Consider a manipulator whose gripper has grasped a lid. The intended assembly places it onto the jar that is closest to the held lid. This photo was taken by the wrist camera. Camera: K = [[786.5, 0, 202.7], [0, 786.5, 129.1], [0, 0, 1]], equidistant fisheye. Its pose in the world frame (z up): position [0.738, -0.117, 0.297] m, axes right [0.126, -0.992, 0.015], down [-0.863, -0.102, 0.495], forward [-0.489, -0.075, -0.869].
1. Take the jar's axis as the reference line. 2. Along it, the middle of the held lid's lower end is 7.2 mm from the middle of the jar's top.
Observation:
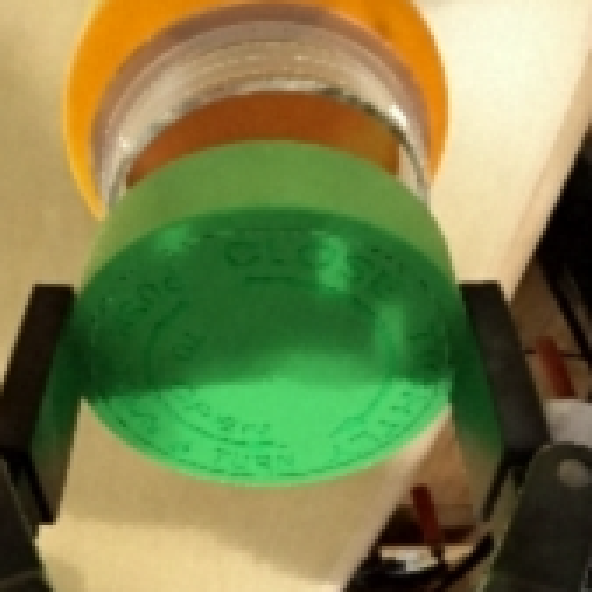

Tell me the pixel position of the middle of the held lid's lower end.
(268, 300)

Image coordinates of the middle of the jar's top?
(270, 227)

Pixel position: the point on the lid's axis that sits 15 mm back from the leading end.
(268, 357)

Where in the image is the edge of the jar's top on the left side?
(107, 248)

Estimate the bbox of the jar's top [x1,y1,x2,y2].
[105, 80, 430, 344]

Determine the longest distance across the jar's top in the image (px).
327 px

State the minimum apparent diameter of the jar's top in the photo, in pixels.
262 px

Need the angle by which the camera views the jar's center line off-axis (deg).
37°

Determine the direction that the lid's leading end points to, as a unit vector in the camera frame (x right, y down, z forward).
[0.06, -0.49, 0.87]

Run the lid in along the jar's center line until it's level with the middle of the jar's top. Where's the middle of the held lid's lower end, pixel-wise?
(265, 276)

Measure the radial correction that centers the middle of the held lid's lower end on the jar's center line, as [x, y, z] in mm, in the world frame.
[11.9, 1.1, 0.0]

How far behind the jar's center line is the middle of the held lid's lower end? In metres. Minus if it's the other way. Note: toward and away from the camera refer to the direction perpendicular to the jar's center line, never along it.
0.0117

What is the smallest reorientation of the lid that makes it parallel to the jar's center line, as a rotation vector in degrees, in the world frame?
[4, 0, 0]

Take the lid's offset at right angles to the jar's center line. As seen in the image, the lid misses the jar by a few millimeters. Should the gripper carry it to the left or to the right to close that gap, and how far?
To the right, 2.1 mm

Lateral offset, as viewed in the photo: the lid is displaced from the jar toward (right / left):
Left

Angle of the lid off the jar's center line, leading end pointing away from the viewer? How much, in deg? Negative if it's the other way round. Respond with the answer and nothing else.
1

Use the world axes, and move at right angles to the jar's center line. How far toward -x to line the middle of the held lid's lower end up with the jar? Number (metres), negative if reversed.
-0.0119

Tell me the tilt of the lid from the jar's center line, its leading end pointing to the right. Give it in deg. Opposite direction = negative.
4

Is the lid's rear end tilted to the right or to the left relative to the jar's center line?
Left
